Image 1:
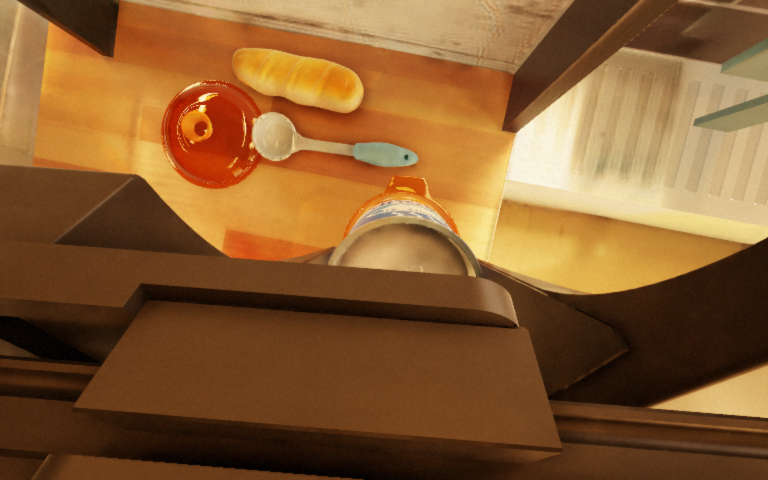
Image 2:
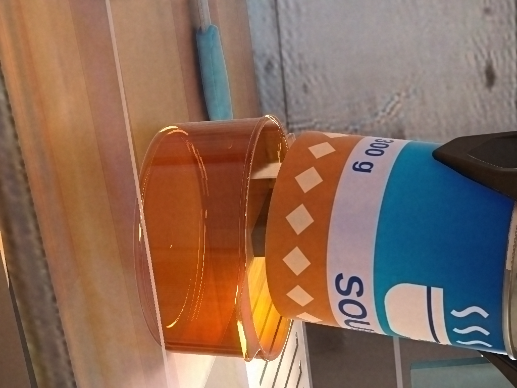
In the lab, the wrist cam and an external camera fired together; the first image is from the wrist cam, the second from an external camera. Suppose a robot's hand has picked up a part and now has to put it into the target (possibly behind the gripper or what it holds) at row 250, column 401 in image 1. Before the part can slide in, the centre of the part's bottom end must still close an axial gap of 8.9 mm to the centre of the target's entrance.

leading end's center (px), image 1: [400, 243]
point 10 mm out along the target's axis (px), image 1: [401, 251]
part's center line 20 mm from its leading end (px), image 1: [400, 252]
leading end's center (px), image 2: [301, 224]
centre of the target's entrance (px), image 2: [274, 237]
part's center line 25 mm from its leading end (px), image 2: [370, 233]
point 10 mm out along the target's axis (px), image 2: [303, 237]
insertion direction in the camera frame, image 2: [-0.97, 0.01, 0.23]
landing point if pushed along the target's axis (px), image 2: [276, 224]
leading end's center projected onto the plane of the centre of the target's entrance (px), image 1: [399, 242]
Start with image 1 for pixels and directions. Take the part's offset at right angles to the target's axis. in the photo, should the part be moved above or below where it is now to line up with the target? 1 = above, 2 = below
2
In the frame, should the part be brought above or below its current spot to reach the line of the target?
Below
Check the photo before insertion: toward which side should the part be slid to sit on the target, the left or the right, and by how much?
The right, 1 mm
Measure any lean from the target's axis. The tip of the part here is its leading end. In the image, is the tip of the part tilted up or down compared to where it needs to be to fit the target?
up
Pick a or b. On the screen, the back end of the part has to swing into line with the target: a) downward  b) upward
b
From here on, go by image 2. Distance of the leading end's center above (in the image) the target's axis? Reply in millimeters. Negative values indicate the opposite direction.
4
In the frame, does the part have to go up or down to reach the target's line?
It has to go down in the frame.
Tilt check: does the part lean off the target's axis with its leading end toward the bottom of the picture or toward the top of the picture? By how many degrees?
7 degrees up
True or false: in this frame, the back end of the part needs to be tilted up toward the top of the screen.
True
